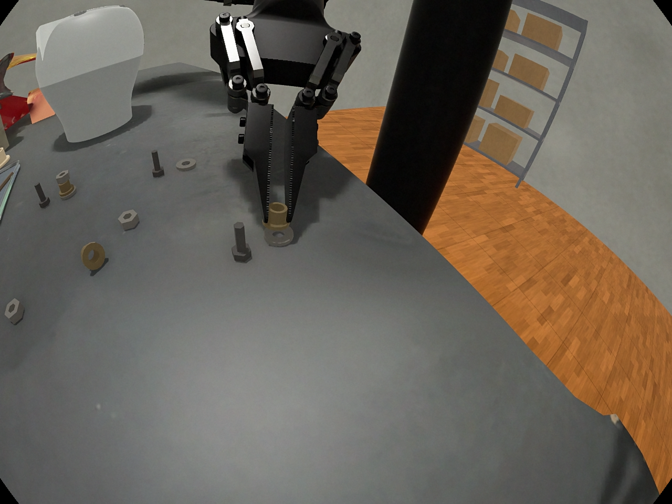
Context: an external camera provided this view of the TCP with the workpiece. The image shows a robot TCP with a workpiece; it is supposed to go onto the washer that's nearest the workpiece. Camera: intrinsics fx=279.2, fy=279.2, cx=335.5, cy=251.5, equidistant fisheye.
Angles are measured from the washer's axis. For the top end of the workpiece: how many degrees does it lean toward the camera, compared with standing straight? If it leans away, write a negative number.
-5°
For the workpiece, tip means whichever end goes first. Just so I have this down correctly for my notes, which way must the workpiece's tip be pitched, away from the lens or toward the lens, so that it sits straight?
Away
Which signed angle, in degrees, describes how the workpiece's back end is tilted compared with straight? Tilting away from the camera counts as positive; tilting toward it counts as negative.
+5°
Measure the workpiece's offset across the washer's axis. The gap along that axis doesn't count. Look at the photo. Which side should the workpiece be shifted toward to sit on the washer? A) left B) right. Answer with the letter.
B
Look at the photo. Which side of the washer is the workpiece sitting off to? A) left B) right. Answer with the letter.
A
